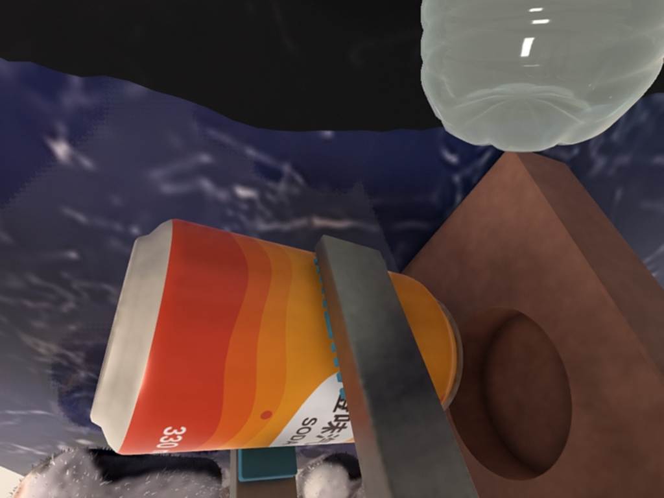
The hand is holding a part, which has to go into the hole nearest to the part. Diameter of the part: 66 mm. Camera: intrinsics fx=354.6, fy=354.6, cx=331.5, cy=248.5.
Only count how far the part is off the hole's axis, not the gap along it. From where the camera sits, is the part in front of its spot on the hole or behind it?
behind
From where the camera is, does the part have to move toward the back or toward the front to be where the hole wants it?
front
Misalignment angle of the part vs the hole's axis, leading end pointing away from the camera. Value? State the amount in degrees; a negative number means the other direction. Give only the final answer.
12
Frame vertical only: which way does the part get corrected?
Toward the bottom
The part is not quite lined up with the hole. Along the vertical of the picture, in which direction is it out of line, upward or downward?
Upward
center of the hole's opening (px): (495, 385)
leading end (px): (412, 353)
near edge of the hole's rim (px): (571, 395)
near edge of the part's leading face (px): (464, 356)
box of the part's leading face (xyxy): [374, 293, 463, 421]
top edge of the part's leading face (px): (413, 293)
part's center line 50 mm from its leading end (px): (314, 343)
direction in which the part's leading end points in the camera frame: [0.85, 0.22, 0.49]
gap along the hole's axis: 3.19 cm
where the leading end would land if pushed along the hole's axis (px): (471, 359)
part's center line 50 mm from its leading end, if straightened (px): (304, 343)
